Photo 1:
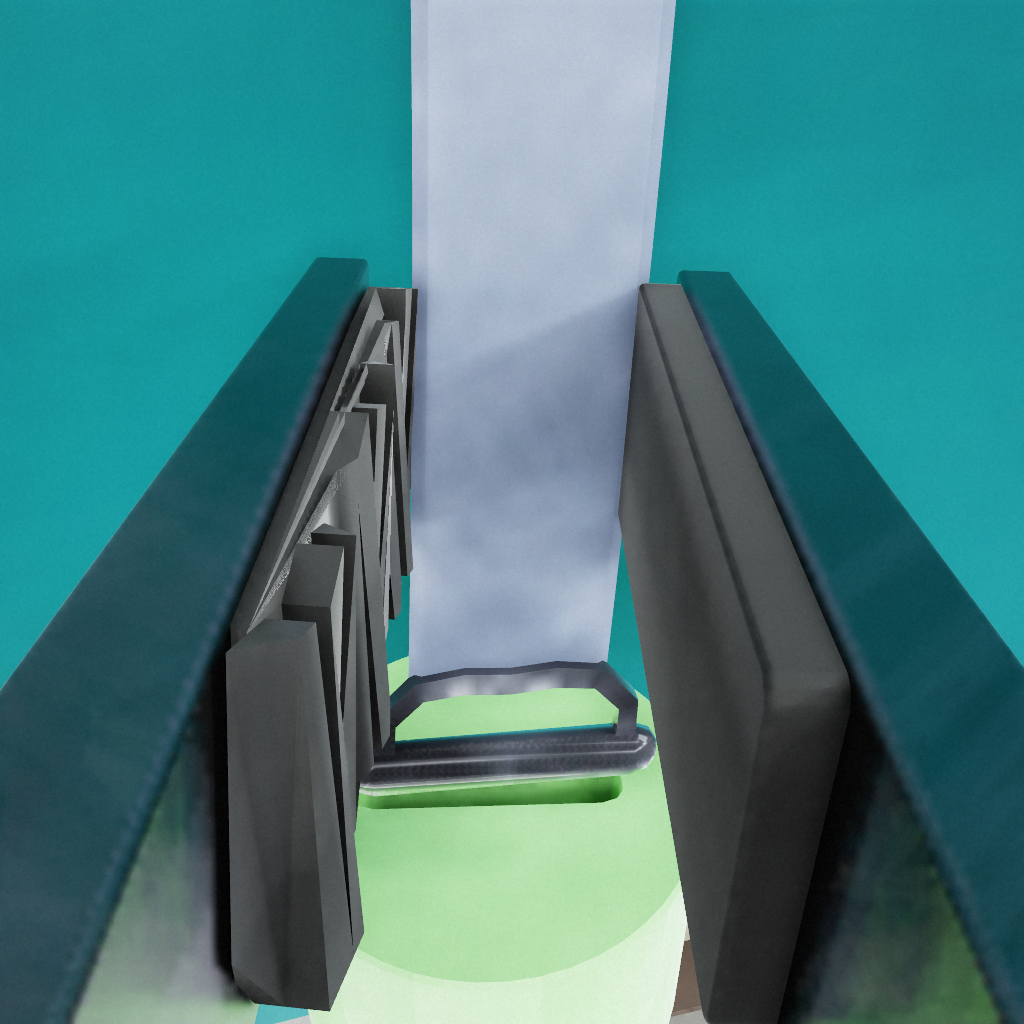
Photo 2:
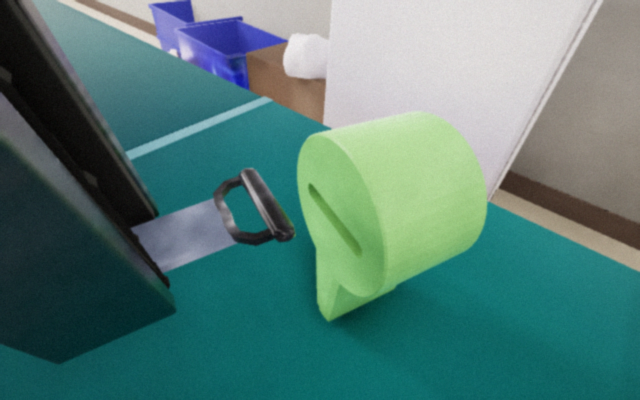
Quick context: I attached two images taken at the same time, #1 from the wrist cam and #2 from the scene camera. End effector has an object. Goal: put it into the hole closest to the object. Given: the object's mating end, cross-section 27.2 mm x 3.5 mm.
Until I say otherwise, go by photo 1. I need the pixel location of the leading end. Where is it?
(503, 779)
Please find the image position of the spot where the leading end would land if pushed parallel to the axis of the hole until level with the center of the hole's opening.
(504, 886)
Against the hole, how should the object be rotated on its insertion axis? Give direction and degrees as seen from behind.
Clockwise 4°
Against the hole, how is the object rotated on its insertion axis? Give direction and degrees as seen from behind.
Anticlockwise 4°
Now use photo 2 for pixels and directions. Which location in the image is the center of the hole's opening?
(332, 217)
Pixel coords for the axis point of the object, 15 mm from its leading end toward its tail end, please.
(209, 224)
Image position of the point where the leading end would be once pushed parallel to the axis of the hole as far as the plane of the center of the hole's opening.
(333, 179)
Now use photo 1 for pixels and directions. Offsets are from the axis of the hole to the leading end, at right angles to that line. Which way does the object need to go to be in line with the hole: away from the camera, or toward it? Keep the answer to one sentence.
It needs to go away from the camera.
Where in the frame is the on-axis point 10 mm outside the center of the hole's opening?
(486, 722)
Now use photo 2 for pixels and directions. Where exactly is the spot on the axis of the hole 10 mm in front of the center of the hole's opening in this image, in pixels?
(298, 229)
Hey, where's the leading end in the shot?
(273, 196)
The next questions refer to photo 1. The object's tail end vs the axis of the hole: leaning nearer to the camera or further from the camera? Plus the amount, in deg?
Further, 9°
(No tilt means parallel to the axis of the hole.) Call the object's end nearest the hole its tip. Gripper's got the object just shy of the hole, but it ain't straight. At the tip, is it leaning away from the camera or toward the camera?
Toward
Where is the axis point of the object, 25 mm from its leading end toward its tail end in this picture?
(500, 534)
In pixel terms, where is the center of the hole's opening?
(487, 787)
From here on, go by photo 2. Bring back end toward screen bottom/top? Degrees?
Toward screen top, 6°
